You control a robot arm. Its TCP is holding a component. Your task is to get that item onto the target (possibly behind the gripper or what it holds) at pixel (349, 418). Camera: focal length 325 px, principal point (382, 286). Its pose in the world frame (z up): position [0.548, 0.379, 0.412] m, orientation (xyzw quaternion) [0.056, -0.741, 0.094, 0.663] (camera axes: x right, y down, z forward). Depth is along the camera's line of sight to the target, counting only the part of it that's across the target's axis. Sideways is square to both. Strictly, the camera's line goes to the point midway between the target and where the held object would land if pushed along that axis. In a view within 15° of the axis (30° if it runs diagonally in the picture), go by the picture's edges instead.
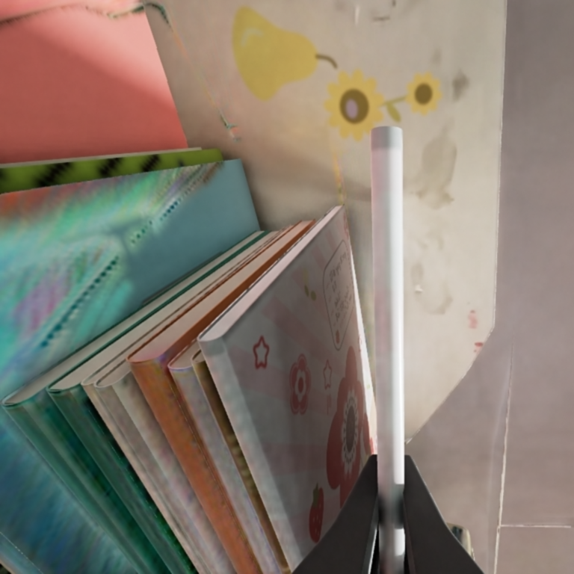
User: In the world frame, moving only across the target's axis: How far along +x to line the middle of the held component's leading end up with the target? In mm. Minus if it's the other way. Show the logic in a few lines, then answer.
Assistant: Move down in the image ≈ 1.9 mm, along [0.16, 0.99, 0.00]
Move farther from the camera ≈ 29.1 mm, along [-0.99, 0.16, 0.00]
x: 1.9 × 0.16 + 29.1 × -0.99 = -28.5 mm
Answer: -28.5
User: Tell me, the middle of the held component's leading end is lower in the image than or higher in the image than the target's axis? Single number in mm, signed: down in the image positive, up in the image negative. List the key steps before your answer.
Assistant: Leading end at (385, 413), target at (349, 418)
Gap along the axis ≈ 23.6 mm
Pushed straight on, it lands at (337, 414)
Its miss has a component of 3.8 px up in the image
Scale that way ≈ 2.03 px/mm
Offset = 3.8 / 2.03 = 1.9 mm
Answer: -1.9
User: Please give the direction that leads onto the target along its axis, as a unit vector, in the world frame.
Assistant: [0.00, 0.00, -1.00]
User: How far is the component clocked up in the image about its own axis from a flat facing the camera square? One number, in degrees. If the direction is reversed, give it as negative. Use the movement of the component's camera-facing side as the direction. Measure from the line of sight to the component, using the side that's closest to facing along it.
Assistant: -31
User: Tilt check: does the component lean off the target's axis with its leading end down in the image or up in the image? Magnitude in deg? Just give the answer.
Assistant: Up, 1 degree
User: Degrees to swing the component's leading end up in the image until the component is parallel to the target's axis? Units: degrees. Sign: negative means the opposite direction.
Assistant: -1
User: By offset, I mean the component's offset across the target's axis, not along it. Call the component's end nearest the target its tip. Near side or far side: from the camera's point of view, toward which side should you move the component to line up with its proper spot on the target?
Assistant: Far side
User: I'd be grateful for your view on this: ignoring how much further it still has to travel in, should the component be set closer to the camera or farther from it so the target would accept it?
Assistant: farther
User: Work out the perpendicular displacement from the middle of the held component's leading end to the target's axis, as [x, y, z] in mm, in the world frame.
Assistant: [-28.4, 6.5, 0.0]
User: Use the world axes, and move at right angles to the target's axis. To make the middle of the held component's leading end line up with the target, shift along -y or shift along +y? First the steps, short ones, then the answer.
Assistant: Move down in the image ≈ 1.9 mm, along [0.16, 0.99, 0.00]
Move farther from the camera ≈ 29.1 mm, along [-0.99, 0.16, 0.00]
y: 1.9 × 0.99 + 29.1 × 0.16 = 6.5 mm
Answer: +y
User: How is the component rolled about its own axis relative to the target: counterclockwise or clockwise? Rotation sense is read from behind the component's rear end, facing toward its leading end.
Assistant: Clockwise
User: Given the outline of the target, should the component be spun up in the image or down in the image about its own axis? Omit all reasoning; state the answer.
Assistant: Down
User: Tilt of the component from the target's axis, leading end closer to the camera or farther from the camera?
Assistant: Closer
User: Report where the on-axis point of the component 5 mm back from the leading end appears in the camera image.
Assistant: (395, 413)
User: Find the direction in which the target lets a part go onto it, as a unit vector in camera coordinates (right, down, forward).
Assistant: [-0.99, 0.06, 0.10]
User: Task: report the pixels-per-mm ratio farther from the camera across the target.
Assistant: 0.4
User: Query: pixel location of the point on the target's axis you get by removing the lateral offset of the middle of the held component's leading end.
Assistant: (391, 417)
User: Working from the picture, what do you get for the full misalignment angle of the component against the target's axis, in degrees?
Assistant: 5 degrees
